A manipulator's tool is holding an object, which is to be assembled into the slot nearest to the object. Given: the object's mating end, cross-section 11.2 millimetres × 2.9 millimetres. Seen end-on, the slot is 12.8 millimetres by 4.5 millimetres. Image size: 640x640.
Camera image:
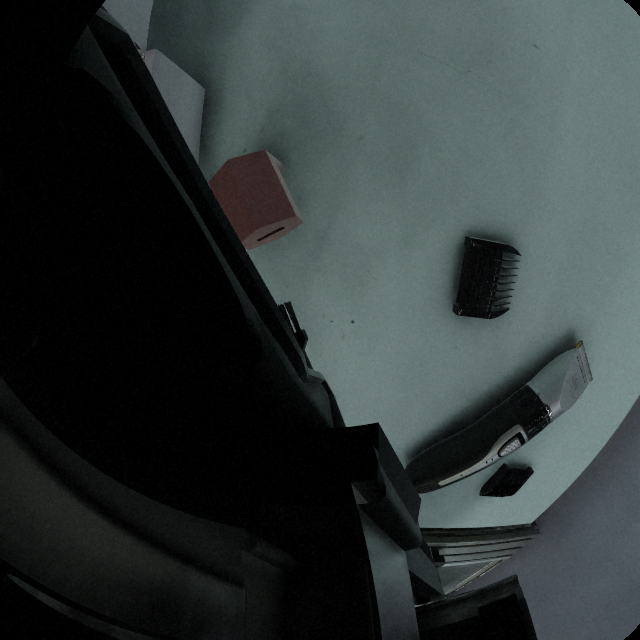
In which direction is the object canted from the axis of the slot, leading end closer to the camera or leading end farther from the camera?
Farther
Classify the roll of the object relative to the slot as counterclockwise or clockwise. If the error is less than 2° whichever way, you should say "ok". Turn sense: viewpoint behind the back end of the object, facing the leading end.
Counterclockwise
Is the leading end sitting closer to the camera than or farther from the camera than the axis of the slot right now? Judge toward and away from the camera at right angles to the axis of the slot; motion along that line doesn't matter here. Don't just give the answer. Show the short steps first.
Leading end at [276, 305], slot at [270, 234]
Gap along the axis ≈ 28.4 mm
Pushed straight in, it lands at [248, 240]
Its miss has a component of 2.9 px closer to the camera
Scale that way ≈ 0.6 px/mm
Offset = 2.9 / 0.6 = 4.8 mm
Answer: Closer
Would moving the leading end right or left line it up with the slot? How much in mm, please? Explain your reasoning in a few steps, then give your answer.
Leading end at [276, 305], slot at [270, 234]
Gap along the axis ≈ 28.4 mm
Pushed straight in, it lands at [248, 240]
Its miss has a component of 22.8 px left
Scale that way ≈ 2.45 px/mm
Offset = 22.8 / 2.45 = 9.3 mm
Answer: 9.3 mm right
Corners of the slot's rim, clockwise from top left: [255, 240], [282, 226], [285, 228], [259, 241]
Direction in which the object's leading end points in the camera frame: [-0.39, -0.92, 0.01]
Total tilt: 5°
